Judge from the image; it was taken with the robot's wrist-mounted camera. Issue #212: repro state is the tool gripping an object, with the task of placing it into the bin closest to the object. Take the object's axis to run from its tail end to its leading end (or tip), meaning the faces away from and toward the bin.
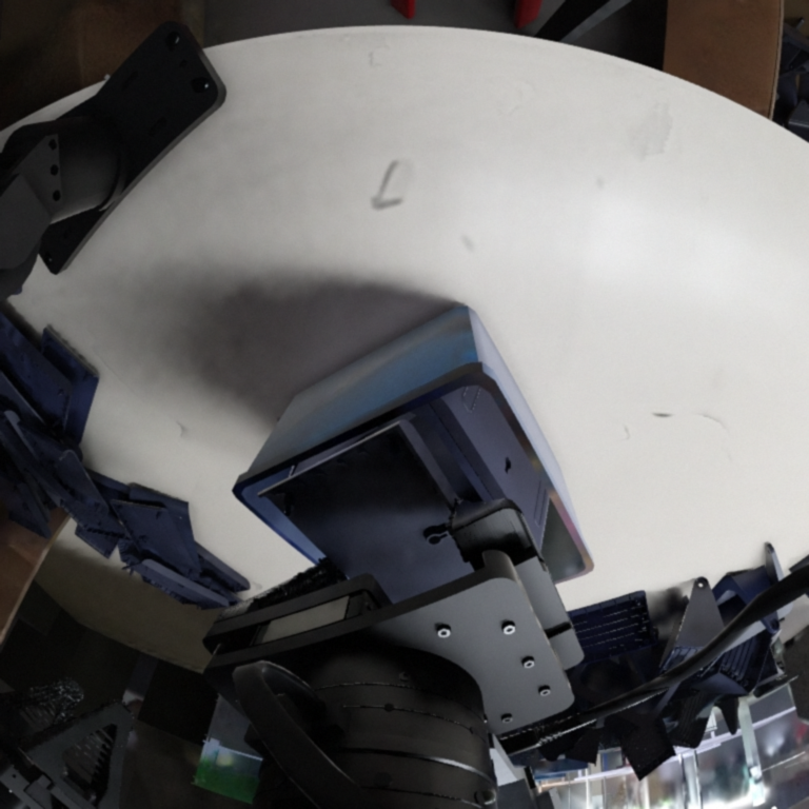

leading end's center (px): [401, 542]
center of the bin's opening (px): [425, 540]
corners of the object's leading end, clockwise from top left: [267, 494], [411, 421], [505, 573], [395, 617]
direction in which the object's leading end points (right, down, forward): [-0.11, -0.47, 0.87]
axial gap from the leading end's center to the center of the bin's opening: 15.4 mm
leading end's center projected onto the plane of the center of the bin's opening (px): [404, 519]
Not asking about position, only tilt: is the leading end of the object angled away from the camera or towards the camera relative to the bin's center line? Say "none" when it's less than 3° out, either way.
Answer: away
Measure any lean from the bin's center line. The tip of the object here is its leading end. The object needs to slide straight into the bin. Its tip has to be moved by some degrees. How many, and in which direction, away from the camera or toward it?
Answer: 8.1 degrees, toward the camera.
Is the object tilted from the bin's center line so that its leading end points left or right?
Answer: left
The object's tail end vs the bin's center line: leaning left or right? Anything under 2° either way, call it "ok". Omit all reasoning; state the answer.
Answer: right
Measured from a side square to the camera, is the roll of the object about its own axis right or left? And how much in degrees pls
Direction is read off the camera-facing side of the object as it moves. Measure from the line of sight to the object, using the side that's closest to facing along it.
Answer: left, 22.2°
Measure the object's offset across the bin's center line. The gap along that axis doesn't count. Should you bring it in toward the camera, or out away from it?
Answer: Out away from it
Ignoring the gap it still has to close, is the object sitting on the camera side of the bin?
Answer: Yes
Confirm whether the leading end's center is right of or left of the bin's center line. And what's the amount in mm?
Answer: left, 12.5 mm
